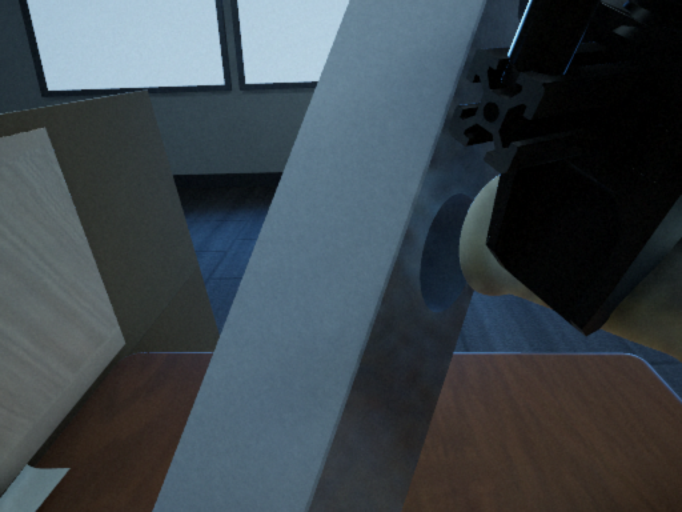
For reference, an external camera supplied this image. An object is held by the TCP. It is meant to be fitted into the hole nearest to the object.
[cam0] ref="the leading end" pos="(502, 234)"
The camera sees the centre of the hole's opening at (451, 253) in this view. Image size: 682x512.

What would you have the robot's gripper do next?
Tilt the object's tail end 4° toward the top of the picture and 16° further from the camera, pivoting on its leading end. Move the object 7.2 mm toward the bottom of the picture and 2.5 mm further from the camera. Then push it straight in.

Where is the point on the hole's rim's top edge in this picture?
(464, 194)

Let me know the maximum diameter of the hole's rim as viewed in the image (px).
121

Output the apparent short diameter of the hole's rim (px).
52

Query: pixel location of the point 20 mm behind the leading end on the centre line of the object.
(581, 256)

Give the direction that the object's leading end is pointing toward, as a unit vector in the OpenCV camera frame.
[-0.56, -0.26, 0.79]

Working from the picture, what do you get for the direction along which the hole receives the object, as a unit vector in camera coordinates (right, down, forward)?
[-0.78, -0.21, 0.60]

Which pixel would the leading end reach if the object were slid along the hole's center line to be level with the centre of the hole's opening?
(453, 225)

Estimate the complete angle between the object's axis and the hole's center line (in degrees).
17
